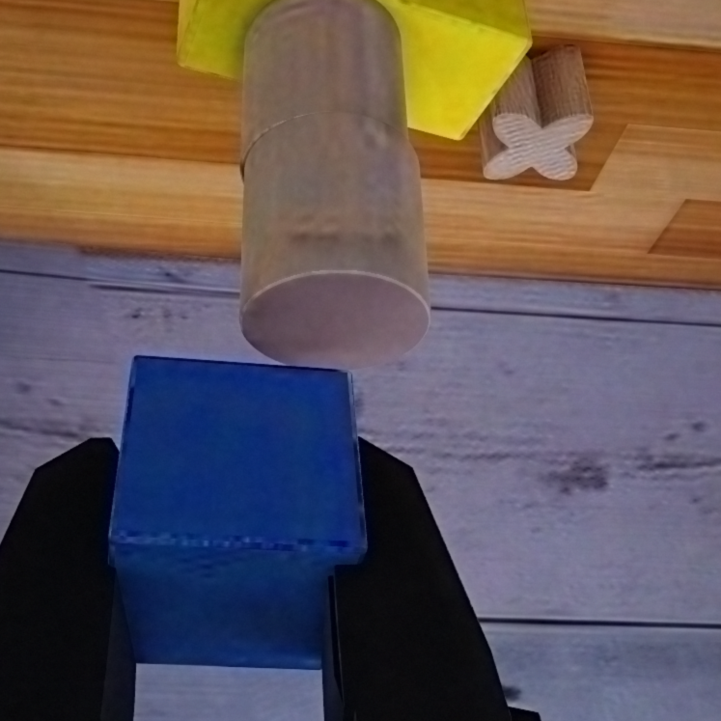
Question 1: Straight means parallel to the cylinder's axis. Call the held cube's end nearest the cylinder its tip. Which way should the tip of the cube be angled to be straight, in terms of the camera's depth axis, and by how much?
Toward the camera, 14°
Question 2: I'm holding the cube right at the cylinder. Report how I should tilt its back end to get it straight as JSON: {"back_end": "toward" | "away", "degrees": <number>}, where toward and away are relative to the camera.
{"back_end": "away", "degrees": 14}
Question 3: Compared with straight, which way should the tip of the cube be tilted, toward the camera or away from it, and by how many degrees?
Toward the camera, 14°
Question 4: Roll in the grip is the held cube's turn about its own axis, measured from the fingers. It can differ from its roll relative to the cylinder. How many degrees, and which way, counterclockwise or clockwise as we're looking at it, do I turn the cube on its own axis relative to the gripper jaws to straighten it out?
7 degrees counterclockwise
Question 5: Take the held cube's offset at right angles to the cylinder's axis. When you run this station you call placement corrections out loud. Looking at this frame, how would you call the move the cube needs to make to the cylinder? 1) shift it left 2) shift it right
2
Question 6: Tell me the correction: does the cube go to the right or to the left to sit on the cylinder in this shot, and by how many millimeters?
To the right, 14.9 millimeters
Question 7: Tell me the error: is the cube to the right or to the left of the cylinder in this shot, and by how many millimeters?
To the left, 14.9 millimeters
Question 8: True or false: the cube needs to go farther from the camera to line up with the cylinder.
True
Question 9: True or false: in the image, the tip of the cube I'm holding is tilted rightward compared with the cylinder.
False
